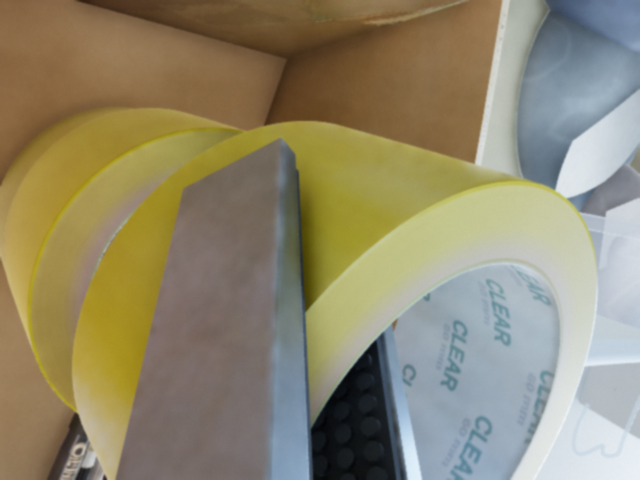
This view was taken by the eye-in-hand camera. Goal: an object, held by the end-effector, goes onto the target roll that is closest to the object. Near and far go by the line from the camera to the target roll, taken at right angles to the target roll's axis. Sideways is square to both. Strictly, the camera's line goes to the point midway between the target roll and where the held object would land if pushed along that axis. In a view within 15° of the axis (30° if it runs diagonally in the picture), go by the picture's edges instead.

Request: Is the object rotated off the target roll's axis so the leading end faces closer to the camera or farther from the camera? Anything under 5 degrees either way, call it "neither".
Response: neither
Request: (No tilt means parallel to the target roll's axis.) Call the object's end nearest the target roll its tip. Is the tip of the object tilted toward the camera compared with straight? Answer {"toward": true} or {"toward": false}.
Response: {"toward": true}
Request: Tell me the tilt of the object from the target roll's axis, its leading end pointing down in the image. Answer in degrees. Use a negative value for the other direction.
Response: -0.2
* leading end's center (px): (284, 322)
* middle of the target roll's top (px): (210, 292)
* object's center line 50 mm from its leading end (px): (406, 420)
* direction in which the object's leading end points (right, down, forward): [-0.60, -0.33, 0.73]
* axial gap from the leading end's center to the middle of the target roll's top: 48.9 mm
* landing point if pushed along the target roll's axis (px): (214, 266)
